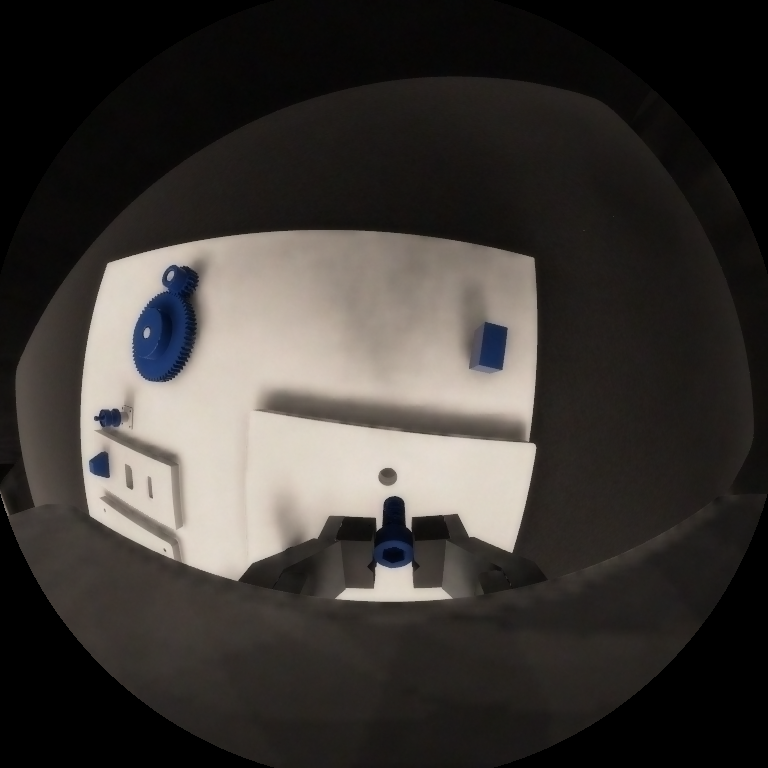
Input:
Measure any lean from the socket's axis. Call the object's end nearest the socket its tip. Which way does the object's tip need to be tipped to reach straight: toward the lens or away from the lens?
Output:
Away from the lens, by 13°.
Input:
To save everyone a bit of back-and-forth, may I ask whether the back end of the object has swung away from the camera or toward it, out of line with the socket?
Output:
Away
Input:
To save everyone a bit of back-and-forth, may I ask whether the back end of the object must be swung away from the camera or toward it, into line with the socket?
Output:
Toward
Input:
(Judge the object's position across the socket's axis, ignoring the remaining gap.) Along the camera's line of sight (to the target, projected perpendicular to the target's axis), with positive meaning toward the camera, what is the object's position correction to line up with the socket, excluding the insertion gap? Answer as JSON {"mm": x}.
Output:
{"mm": 3}
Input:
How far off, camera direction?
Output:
3 mm too far from the camera.
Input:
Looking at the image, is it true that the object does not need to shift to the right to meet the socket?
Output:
Yes
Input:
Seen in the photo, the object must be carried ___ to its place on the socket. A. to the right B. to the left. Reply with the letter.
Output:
B
